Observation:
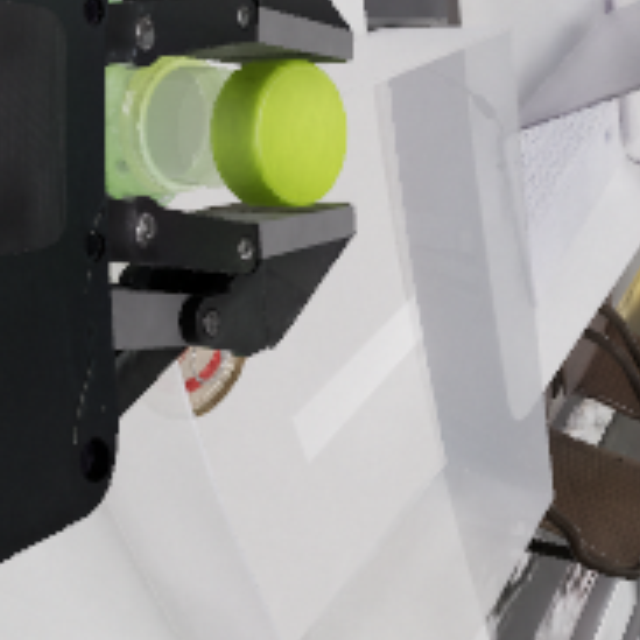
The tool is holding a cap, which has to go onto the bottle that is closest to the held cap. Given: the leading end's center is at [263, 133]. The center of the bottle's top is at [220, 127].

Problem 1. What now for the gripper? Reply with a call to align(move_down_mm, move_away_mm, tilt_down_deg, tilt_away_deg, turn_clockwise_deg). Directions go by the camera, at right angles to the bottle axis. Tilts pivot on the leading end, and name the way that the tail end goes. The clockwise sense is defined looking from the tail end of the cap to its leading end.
align(-0.4, -1.9, 4, 3, 0)

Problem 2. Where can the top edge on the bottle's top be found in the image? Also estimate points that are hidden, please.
[226, 66]

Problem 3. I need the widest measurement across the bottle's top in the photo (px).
122 px

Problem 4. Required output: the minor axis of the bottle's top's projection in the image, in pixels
83 px

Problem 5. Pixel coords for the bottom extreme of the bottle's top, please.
[215, 189]

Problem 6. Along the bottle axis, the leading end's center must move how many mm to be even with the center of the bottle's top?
11.2 mm

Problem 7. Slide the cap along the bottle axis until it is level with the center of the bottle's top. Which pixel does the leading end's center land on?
[226, 130]
